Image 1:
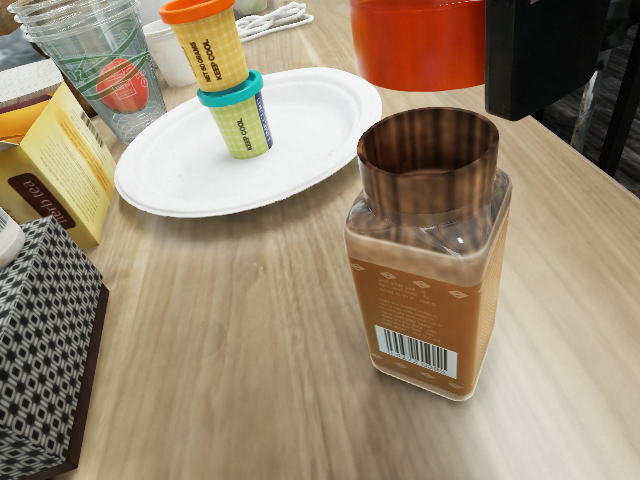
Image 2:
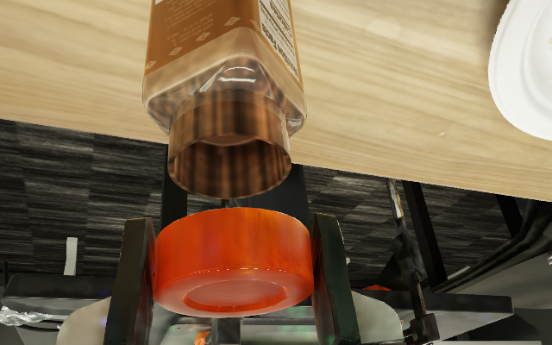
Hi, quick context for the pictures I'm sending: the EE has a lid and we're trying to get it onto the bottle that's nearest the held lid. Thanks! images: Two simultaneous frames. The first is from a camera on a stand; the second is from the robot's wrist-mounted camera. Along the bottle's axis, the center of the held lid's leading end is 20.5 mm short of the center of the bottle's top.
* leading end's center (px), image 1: (447, 51)
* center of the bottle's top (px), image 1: (424, 138)
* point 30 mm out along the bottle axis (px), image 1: (420, 19)
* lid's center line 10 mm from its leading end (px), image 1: (447, 5)
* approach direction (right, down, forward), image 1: [0.20, 0.72, 0.66]
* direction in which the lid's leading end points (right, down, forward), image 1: [0.20, 0.72, 0.66]
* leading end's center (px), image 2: (233, 242)
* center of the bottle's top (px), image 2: (230, 169)
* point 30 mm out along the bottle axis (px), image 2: (233, 264)
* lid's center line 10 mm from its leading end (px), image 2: (235, 275)
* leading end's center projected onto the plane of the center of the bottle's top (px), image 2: (231, 182)
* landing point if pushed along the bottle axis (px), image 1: (446, 127)

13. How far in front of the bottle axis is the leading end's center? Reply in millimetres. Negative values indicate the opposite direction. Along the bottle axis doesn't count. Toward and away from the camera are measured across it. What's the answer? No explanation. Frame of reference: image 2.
-7.8

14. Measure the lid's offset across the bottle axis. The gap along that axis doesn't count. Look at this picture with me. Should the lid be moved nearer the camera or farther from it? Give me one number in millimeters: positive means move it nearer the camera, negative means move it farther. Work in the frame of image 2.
+7.8 mm

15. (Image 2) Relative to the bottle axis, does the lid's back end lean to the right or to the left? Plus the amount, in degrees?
0.1° right

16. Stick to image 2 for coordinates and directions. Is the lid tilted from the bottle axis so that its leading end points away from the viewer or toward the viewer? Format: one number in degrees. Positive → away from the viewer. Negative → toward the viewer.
+0.3

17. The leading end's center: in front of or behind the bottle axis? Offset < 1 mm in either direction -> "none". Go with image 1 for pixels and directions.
behind

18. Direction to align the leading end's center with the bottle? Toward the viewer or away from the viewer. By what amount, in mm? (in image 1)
5.0 mm toward
